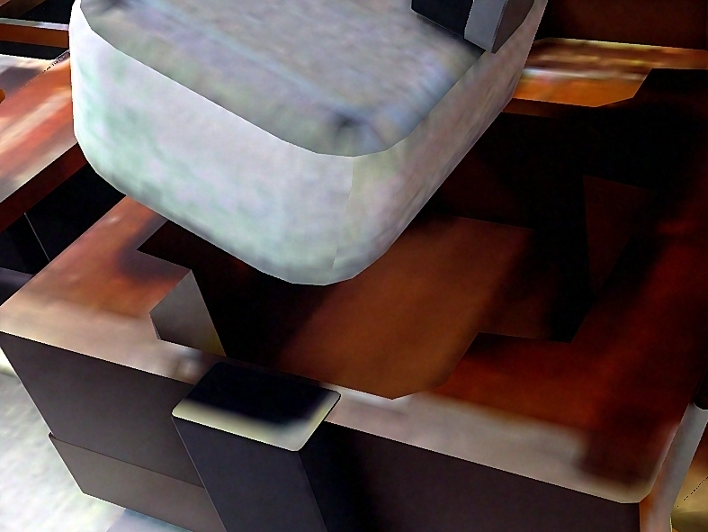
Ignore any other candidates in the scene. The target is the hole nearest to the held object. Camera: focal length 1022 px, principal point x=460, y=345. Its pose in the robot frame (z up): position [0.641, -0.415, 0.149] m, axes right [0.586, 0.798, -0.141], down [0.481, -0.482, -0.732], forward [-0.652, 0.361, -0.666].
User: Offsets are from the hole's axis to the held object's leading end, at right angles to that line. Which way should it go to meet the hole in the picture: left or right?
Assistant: Right
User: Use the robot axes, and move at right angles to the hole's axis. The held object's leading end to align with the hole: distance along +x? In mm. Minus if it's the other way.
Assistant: 9.4
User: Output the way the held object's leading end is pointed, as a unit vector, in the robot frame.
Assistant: [-0.36, -0.21, -0.91]
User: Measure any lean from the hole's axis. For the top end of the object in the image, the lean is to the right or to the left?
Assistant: right
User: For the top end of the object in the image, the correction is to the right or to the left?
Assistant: left
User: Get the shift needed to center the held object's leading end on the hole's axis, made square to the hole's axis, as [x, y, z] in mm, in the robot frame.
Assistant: [9.4, 5.9, 0.0]
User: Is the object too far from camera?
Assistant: Yes
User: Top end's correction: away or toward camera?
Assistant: away
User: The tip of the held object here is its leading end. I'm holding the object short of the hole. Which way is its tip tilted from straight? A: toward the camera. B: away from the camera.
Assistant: B
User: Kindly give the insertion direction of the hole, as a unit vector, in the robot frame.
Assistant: [0.00, 0.00, -1.00]
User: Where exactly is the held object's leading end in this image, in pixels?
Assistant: x=314, y=118
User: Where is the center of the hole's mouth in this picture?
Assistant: x=390, y=219
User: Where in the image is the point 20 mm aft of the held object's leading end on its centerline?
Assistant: x=330, y=27
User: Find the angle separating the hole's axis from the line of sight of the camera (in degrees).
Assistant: 55.9°
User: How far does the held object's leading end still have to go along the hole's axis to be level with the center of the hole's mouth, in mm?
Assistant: 21.4 mm
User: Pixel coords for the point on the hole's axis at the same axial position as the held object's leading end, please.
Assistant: x=367, y=122
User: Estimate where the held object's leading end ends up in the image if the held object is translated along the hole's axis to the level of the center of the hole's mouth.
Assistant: x=339, y=213
